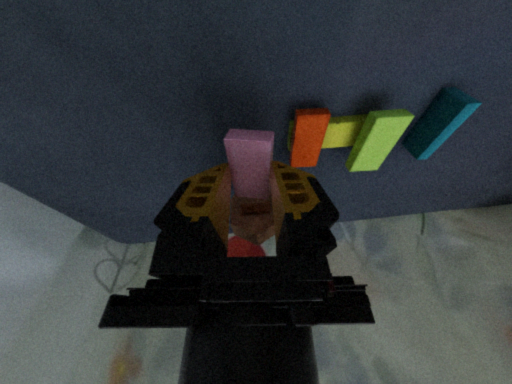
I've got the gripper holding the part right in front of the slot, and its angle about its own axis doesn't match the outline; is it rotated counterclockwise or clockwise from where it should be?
It's rotated 12° clockwise from where it should be.

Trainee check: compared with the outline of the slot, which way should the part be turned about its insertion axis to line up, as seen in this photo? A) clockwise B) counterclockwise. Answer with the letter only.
B

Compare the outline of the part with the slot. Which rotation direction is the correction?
Counterclockwise

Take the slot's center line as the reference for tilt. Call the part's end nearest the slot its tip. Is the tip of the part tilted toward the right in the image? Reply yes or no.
no

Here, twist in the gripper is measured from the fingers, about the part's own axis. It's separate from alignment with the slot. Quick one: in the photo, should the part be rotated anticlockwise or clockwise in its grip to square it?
It should be rotated anticlockwise in its grip.

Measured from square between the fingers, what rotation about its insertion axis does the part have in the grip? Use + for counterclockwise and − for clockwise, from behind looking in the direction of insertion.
-9°
